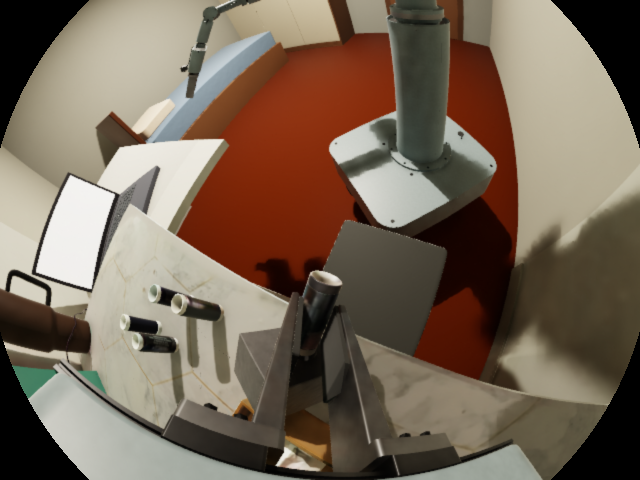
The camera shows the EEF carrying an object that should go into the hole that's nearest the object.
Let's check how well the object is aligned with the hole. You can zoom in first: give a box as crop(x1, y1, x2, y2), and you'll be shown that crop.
crop(240, 250, 360, 370)
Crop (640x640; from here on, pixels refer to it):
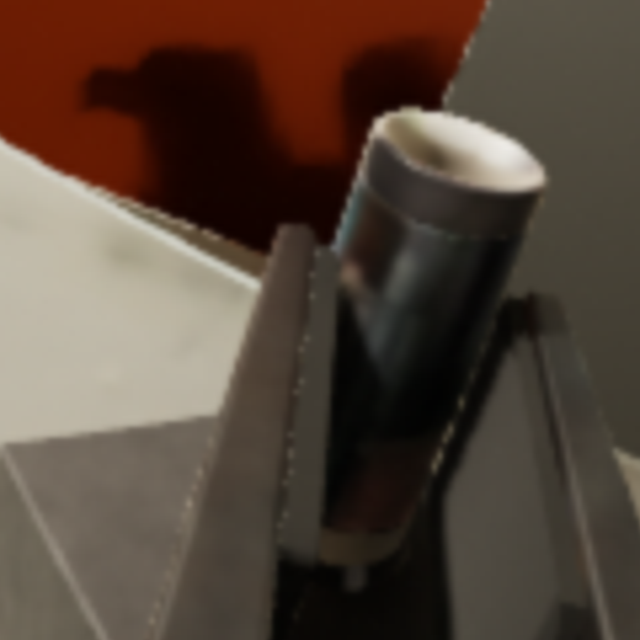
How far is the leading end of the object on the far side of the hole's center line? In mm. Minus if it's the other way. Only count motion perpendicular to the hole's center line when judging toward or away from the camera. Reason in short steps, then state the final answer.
Leading end at [327, 513], hole at [321, 521]
Gap along the axis ≈ 1.9 mm
Pushed straight in, it lands at [323, 524]
Its miss has a component of 1.8 px nearer to the camera
Scale that way ≈ 5.28 px/mm
Offset = 1.8 / 5.28 = 0.3 mm
So: -0.3
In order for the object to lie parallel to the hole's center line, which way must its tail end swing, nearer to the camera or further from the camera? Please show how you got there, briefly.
Leading end at [327, 513]
50 mm back along its center line: [457, 163]
If it were straight, that would be at [456, 174]
The difference has a component of 11.7 px further from the camera
At about 3.99 px/mm, that's 11.7 / 3.99 = 2.9 mm
Its tail end leans asin(2.9 / 50) = 3° that way, so its leading end points nearer to the camera
So: Nearer
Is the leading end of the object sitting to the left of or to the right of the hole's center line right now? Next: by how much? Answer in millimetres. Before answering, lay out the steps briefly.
Leading end at [327, 513], hole at [321, 521]
Gap along the axis ≈ 1.9 mm
Pushed straight in, it lands at [323, 524]
Its miss has a component of 3.1 px to the right
Scale that way ≈ 8.11 px/mm
Offset = 3.1 / 8.11 = 0.4 mm
So: Right, 0.4 mm
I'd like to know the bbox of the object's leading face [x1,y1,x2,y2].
[251, 464, 403, 567]
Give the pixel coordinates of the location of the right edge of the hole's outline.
[409, 553]
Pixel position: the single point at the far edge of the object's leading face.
[344, 471]
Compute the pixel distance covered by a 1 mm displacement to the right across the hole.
8.1
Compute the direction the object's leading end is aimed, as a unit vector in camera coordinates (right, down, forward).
[-0.31, 0.93, 0.21]
